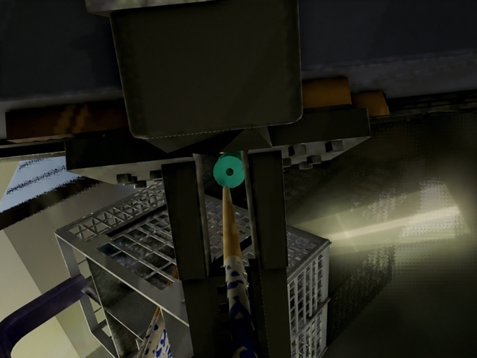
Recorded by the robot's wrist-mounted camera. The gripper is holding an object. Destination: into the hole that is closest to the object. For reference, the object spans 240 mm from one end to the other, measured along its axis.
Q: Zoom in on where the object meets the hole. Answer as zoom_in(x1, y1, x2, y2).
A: zoom_in(190, 140, 290, 240)
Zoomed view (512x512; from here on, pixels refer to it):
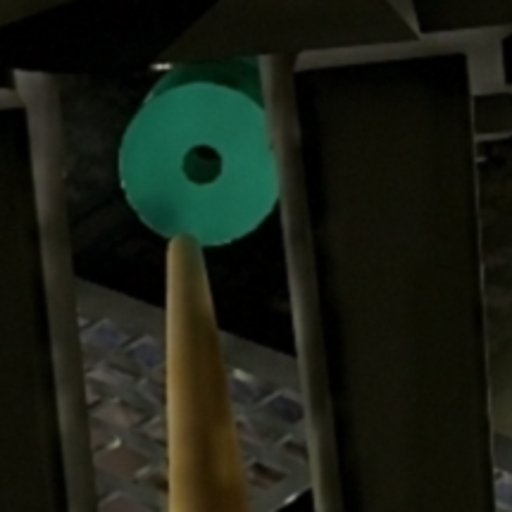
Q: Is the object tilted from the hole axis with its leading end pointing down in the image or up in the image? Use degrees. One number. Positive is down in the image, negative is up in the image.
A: 1
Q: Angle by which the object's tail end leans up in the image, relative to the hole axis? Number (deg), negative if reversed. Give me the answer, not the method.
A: 1
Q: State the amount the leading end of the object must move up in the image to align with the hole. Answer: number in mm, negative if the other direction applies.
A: 10
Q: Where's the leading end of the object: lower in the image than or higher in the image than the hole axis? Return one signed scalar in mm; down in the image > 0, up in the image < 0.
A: 10
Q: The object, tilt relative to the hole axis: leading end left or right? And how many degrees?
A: 5° left
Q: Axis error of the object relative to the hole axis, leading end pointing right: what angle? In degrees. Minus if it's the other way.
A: -5
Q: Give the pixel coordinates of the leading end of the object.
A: (184, 248)
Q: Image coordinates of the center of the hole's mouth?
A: (202, 164)
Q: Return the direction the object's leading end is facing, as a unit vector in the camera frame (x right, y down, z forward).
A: [-0.05, -0.17, 0.98]
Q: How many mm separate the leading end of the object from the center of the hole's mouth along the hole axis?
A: Can't tell exactly from nearly end-on: probably 1 to 32 mm. A side view would settle it.
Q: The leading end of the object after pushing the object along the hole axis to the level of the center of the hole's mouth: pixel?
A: (191, 228)
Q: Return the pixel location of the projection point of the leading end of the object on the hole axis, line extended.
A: (195, 181)
